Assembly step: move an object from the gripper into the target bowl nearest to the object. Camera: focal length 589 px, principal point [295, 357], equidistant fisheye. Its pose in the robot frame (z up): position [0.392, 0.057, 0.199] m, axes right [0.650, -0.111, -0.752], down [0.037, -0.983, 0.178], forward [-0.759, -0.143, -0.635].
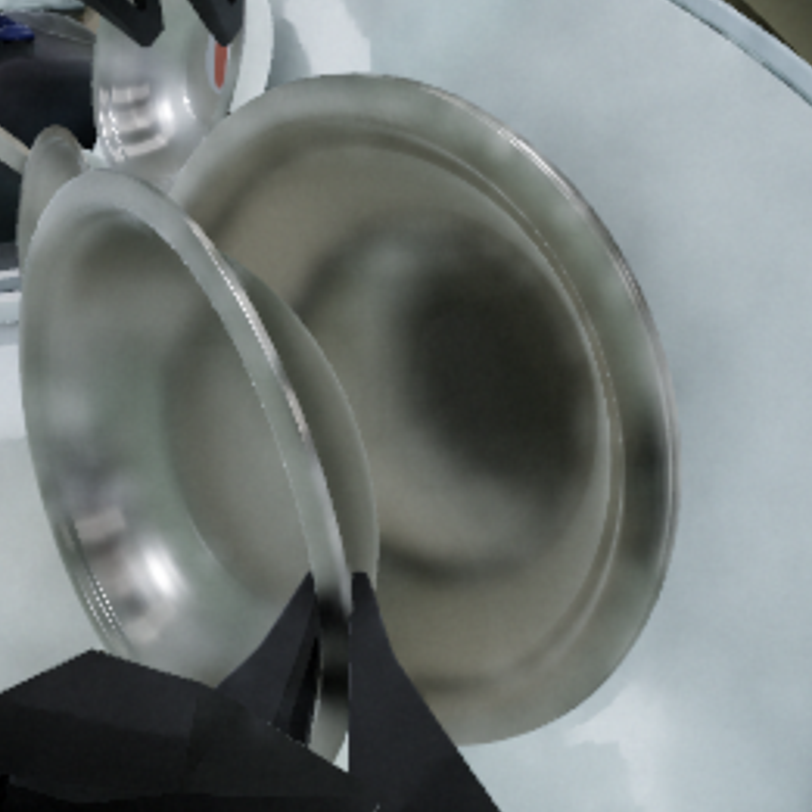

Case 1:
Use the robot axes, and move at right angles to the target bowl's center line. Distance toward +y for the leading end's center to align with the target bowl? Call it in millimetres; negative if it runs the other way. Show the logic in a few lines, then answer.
Move toward the bottom of the picture ≈ 3.0 mm, along [0.37, -0.93, 0.00]
Move away from the viewer ≈ -29.8 mm, along [-0.93, -0.37, 0.00]
y: 3.0 × -0.93 + -29.8 × -0.37 = 8.2 mm
Answer: +8.2
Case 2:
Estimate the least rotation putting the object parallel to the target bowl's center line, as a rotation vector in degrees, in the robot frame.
[1, 0, 0]
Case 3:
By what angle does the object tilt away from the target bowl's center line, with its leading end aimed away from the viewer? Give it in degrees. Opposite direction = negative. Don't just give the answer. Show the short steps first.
If it were straight, the object would be seen about 58° from end-on
It's seen about 57° from end-on
Its rear end leans 58 - 57 = 1° toward the viewer, so its leading end points away from the viewer
Answer: +1
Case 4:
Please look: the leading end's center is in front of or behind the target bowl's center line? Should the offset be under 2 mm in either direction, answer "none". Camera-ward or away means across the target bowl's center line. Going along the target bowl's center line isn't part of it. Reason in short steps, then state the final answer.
Leading end at [248, 461], target bowl at [308, 449]
Gap along the axis ≈ 6.4 mm
Pushed straight in, it lands at [261, 457]
Its miss has a component of 46.6 px away from the viewer
Scale that way ≈ 1.56 px/mm
Offset = 46.6 / 1.56 = 29.9 mm
Answer: Behind
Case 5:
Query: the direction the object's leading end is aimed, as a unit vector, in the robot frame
[-0.01, -0.01, -1.00]
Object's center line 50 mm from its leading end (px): [133, 499]
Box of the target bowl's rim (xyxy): [152, 109, 634, 727]
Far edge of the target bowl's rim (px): [177, 493]
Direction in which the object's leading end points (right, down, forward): [0.75, -0.17, 0.64]
